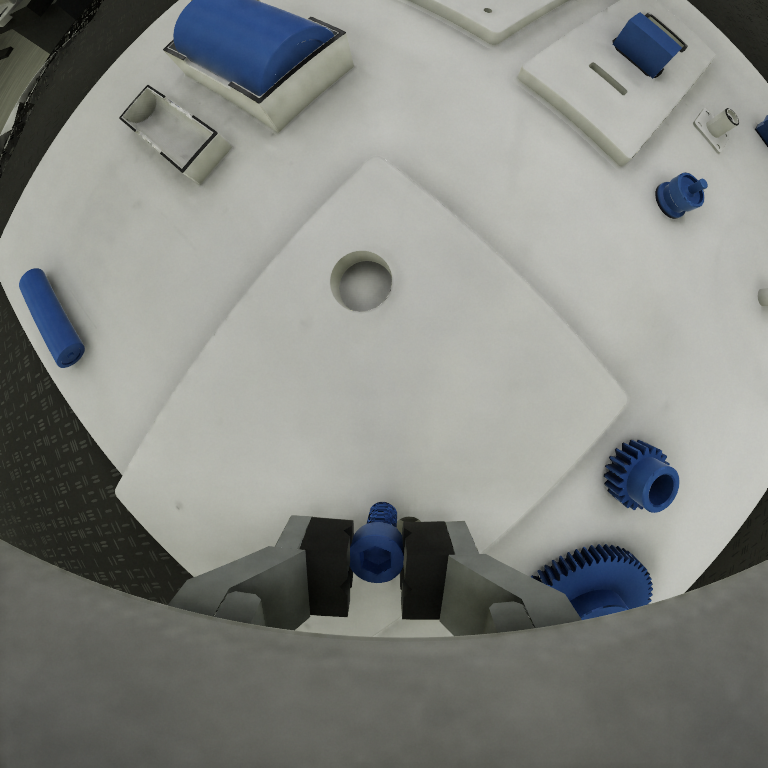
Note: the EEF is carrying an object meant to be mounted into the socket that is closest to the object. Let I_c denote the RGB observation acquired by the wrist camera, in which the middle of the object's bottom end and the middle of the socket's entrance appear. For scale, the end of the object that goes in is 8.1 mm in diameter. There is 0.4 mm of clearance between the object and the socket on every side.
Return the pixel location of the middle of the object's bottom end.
(383, 514)

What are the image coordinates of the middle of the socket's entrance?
(409, 530)

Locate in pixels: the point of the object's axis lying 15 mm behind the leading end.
(379, 535)

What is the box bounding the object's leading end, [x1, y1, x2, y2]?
[369, 501, 397, 526]

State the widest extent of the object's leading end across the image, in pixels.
28

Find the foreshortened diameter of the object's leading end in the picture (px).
25

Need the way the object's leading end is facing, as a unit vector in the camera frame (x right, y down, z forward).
[0.06, -0.04, 1.00]

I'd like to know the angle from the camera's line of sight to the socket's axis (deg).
29

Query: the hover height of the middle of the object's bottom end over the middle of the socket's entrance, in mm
1

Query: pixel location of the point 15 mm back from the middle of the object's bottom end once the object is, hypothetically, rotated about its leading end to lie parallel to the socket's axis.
(379, 539)

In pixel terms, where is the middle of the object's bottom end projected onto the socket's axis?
(409, 532)

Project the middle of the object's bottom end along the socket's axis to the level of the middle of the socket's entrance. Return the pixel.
(383, 511)

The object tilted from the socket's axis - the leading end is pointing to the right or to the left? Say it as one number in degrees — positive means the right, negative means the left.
0

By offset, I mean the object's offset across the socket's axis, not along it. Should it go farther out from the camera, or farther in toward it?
Farther out from the camera, 6 mm.

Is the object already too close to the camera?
Yes

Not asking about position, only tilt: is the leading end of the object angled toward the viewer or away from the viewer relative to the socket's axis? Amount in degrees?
4° away

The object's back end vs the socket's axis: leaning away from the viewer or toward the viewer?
Toward
